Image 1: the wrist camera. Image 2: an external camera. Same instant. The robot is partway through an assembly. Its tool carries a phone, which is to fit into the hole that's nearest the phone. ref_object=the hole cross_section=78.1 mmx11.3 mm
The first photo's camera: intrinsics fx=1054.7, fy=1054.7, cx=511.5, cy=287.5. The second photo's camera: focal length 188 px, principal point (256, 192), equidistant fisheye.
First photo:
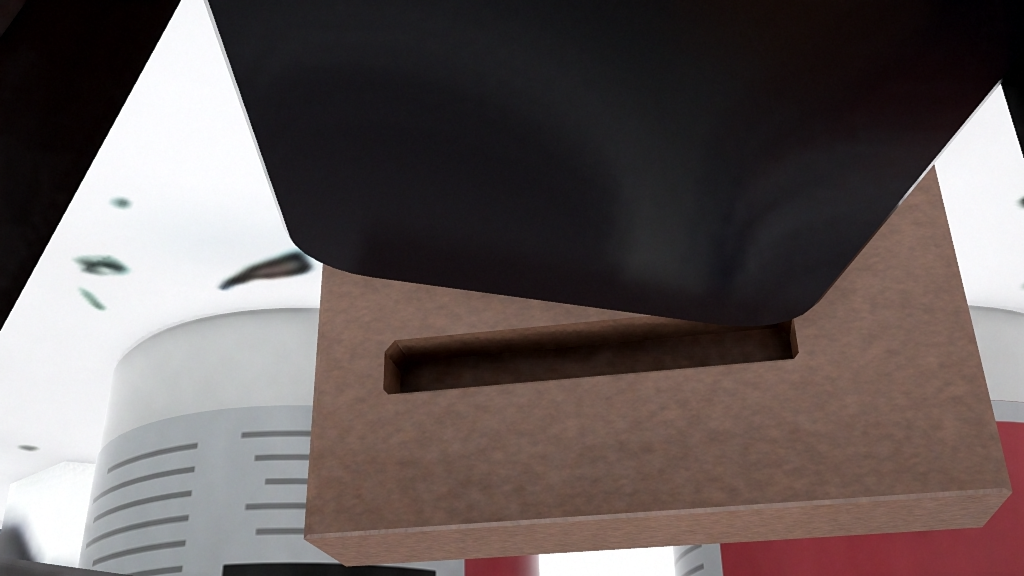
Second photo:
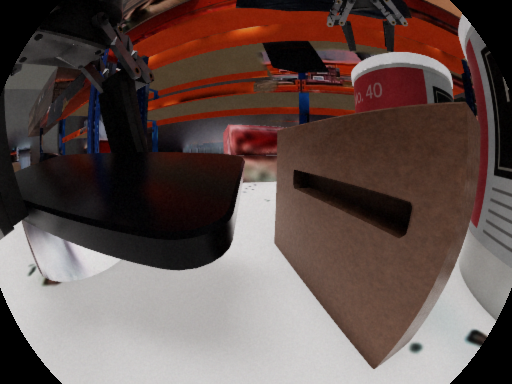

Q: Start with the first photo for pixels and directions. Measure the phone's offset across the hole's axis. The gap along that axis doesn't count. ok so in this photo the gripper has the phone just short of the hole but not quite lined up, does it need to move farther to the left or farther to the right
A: farther to the right
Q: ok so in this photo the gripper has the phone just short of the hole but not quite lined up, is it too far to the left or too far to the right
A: too far to the left
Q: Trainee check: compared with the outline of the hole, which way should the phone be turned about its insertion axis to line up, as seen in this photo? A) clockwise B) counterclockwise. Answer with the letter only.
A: B
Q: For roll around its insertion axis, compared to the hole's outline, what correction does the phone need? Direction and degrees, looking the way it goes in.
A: Counterclockwise 9°
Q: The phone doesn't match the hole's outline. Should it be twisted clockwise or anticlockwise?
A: anticlockwise
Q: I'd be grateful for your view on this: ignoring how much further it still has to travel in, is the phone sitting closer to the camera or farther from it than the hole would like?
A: closer
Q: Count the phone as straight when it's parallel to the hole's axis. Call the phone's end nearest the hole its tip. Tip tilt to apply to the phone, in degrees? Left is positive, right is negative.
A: -12°
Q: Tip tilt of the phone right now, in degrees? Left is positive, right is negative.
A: +12°
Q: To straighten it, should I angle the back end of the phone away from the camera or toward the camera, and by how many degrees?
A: Away from the camera, 7 degrees
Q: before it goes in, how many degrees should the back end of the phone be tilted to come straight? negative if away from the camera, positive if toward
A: -7°
